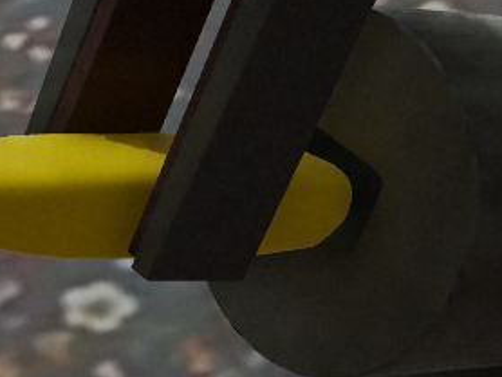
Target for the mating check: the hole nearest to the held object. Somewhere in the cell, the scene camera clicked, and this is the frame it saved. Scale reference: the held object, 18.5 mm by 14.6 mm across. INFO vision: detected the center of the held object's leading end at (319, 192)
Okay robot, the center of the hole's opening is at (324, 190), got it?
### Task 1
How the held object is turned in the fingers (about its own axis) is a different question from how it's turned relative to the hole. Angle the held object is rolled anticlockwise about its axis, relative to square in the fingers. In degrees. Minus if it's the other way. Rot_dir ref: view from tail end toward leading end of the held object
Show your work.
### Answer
Across its leading end, its midline runs from (310, 224) to (328, 159)
Square in the fingers, that would run from (307, 222) to (331, 161)
So it's rolled about 8° anticlockwise
=> 8
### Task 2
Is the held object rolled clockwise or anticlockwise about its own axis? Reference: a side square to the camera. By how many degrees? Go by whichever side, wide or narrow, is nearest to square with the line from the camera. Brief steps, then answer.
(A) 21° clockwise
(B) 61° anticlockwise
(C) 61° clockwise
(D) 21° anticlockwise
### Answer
Across its leading end, its midline runs from (310, 224) to (328, 159)
Square to the camera, that would run from (320, 227) to (318, 157)
So it's rolled about 21° clockwise
=> A
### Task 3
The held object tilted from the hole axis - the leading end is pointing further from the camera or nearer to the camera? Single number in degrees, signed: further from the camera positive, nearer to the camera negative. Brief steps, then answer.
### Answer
If it were straight, the held object would be seen about 40° from end-on
It's seen about 40° from end-on
Its tail end leans 40 - 40 = 0°
=> 0
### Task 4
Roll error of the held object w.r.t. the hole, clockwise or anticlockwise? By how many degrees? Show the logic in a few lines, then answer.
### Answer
Across its leading end, its midline runs from (310, 224) to (328, 159)
Matched to the hole, that would run from (306, 222) to (332, 162)
So it's rolled about 10° anticlockwise
=> Anticlockwise, 10°
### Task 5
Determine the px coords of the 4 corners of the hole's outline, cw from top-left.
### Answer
(301, 114), (387, 178), (346, 268), (263, 202)
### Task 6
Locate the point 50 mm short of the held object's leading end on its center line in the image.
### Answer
(87, 196)
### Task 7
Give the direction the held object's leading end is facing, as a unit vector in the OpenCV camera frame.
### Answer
[0.66, 0.02, 0.75]
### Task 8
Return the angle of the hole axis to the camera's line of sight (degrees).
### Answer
40°
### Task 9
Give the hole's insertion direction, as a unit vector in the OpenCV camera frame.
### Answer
[0.66, 0.02, 0.75]
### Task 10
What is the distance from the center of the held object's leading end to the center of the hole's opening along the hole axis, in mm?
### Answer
1.3 mm
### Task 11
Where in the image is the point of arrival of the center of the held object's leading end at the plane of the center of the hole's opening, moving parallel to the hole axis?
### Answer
(324, 192)
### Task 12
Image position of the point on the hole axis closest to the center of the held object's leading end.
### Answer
(318, 190)
